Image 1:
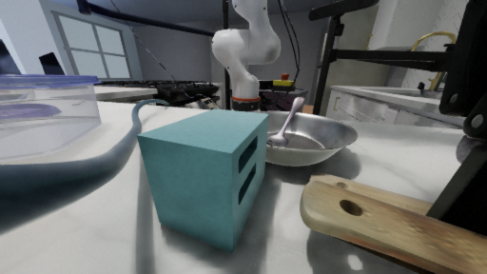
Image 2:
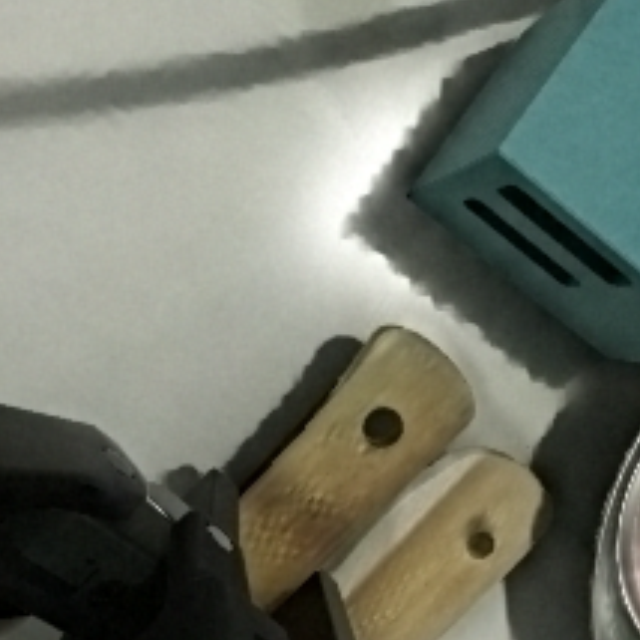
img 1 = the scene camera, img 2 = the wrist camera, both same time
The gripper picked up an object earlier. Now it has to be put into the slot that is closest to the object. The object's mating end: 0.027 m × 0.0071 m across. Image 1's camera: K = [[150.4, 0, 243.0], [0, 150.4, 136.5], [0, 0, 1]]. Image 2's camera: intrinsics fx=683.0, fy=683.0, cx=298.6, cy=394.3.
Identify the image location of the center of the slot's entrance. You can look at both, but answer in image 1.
[248, 180]
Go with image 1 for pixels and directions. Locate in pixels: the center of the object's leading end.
[301, 196]
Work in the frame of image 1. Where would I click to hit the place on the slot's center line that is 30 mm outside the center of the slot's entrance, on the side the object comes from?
[311, 196]
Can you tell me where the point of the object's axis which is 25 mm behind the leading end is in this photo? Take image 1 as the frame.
[364, 220]
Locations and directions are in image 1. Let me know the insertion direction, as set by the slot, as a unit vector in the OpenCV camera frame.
[-0.94, -0.14, 0.32]
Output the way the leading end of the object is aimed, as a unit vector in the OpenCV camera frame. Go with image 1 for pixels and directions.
[-0.88, -0.23, 0.41]
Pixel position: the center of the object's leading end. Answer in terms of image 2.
[444, 354]
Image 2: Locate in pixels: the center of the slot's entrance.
[522, 243]
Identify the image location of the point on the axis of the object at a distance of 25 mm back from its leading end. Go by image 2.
[357, 442]
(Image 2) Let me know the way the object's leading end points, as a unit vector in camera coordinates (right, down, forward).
[0.69, -0.72, -0.08]
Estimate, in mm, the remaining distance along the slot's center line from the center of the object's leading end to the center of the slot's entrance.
26 mm
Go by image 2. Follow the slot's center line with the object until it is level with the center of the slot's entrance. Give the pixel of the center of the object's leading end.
[521, 248]
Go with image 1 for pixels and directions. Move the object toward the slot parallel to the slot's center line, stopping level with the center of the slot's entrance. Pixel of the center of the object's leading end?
[249, 183]
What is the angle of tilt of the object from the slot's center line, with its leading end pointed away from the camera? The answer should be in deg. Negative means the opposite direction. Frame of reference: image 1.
4.1
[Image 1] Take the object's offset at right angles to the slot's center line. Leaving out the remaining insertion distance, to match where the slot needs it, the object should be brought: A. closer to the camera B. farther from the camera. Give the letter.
A
